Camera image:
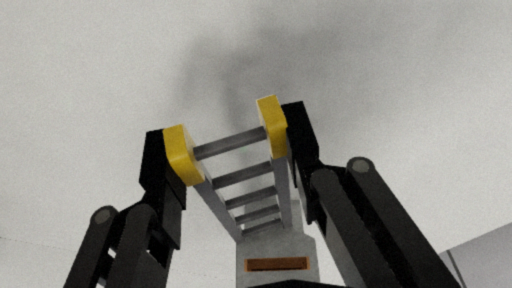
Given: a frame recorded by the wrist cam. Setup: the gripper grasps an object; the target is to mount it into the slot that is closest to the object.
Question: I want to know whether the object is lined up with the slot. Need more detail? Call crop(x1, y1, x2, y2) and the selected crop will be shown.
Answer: crop(190, 108, 370, 288)
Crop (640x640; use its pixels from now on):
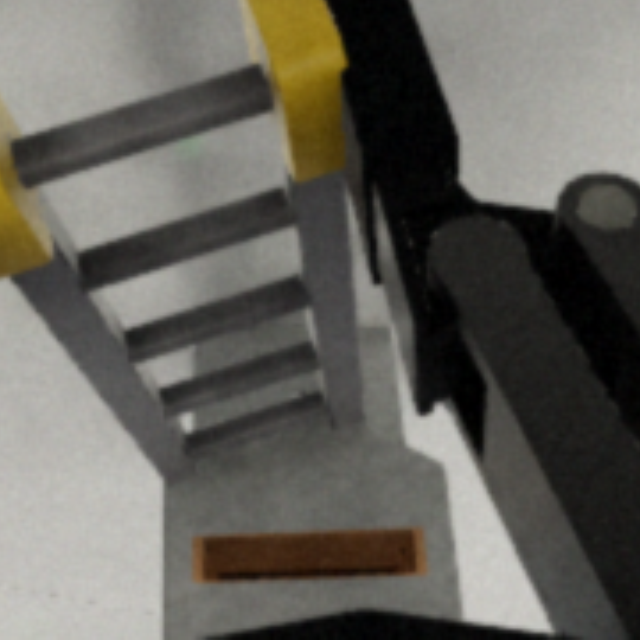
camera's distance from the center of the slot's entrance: 20.1 cm

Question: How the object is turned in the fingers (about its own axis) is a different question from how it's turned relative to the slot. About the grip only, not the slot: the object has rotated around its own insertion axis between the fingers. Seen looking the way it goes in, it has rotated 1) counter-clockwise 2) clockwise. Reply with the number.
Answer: 1

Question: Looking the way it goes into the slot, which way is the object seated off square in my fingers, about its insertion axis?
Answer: Counterclockwise

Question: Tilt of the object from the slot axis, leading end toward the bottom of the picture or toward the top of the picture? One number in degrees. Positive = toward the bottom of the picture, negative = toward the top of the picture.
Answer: 0.4
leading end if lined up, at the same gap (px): [308, 551]

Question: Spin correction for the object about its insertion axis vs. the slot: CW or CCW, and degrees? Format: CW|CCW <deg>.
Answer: CW 14.9
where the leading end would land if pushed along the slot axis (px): [267, 453]
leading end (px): [266, 447]
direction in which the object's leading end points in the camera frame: [0.12, 0.51, 0.85]

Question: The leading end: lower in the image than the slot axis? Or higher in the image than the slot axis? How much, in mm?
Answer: 17 mm higher

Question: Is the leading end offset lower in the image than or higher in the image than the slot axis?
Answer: higher
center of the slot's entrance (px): [308, 555]
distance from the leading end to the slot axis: 19 mm
